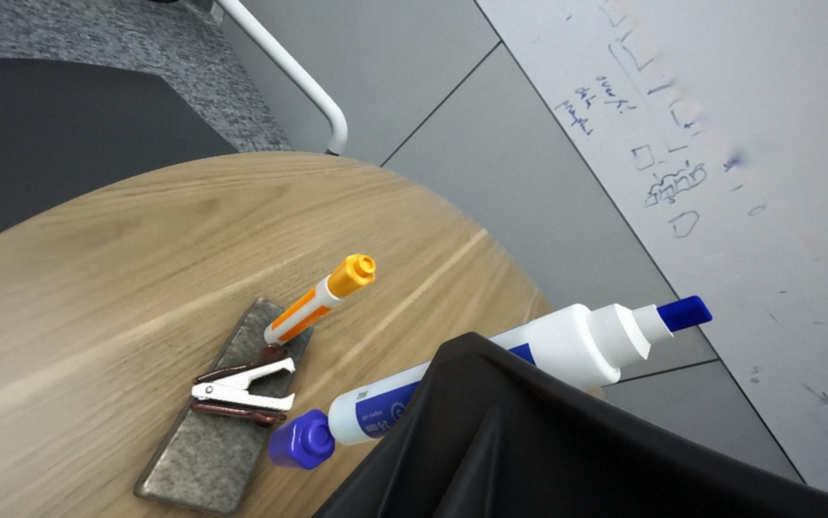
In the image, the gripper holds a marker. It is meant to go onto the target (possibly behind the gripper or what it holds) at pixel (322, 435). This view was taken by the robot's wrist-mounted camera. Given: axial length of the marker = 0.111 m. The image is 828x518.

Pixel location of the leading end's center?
(348, 418)
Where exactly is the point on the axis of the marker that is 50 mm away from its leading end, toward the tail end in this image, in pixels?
(451, 386)
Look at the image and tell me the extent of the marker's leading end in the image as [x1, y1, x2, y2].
[327, 393, 366, 445]
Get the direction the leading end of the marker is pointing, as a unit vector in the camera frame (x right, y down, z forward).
[-0.71, 0.45, 0.54]
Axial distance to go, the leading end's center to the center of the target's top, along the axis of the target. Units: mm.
4 mm
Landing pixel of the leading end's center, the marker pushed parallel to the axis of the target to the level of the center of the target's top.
(342, 420)
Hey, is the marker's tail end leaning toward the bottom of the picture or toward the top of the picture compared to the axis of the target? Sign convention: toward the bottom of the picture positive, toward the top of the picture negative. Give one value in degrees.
0
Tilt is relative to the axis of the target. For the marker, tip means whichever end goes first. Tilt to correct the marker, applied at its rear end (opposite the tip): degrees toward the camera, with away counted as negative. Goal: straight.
4°
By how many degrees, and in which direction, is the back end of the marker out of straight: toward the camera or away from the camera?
4°, away from the camera
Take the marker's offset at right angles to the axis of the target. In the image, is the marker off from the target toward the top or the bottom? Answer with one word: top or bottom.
top
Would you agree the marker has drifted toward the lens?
No
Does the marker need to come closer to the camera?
Yes.
